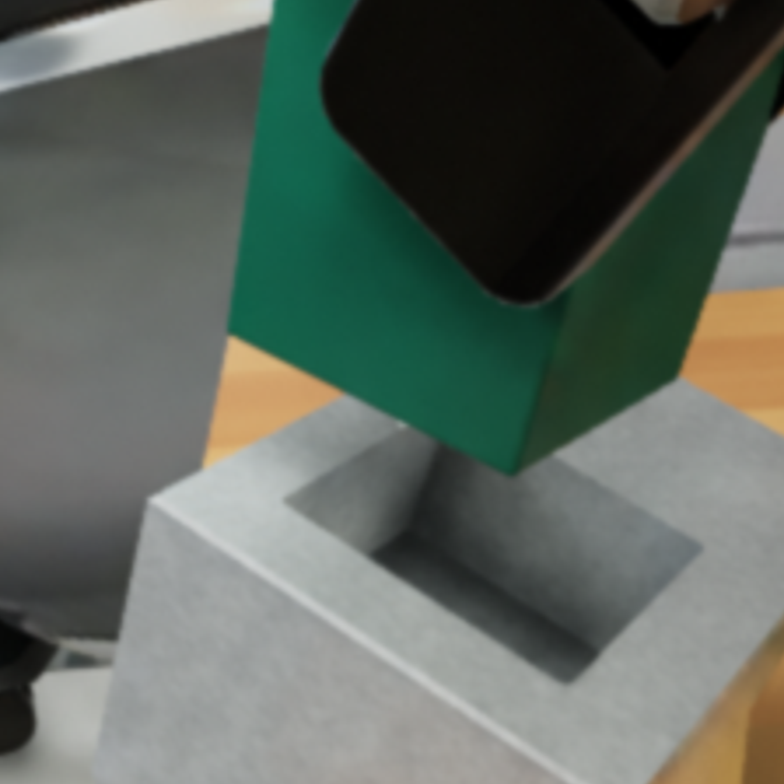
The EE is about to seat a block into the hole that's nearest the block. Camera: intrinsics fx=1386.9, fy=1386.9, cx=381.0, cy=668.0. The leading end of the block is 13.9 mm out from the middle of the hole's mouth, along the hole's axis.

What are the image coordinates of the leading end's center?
(460, 359)
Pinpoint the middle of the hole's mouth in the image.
(504, 524)
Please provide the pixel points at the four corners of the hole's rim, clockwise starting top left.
(279, 500), (455, 395), (706, 546), (566, 688)
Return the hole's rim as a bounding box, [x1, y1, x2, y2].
[279, 395, 706, 688]
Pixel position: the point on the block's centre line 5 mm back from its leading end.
(473, 305)
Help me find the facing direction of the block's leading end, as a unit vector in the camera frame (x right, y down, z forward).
[-0.19, 0.78, 0.60]
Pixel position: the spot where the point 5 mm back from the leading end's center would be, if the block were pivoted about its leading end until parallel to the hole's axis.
(478, 308)
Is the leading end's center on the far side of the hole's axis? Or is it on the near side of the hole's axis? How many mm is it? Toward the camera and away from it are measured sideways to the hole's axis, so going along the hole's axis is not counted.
0.5 mm to the far side
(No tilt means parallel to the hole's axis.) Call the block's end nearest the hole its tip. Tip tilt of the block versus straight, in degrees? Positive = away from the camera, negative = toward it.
-3°
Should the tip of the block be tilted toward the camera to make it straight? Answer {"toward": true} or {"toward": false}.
{"toward": false}
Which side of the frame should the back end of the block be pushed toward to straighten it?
Right
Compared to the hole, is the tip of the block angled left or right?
Right.
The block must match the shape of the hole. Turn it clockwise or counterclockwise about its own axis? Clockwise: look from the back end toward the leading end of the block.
Counterclockwise
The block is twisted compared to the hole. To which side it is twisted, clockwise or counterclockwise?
Clockwise
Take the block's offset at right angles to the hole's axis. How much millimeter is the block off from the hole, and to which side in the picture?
9.1 mm to the left
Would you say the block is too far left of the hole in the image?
Yes
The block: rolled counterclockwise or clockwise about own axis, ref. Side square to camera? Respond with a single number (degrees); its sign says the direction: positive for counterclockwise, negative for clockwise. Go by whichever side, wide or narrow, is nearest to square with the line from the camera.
-28
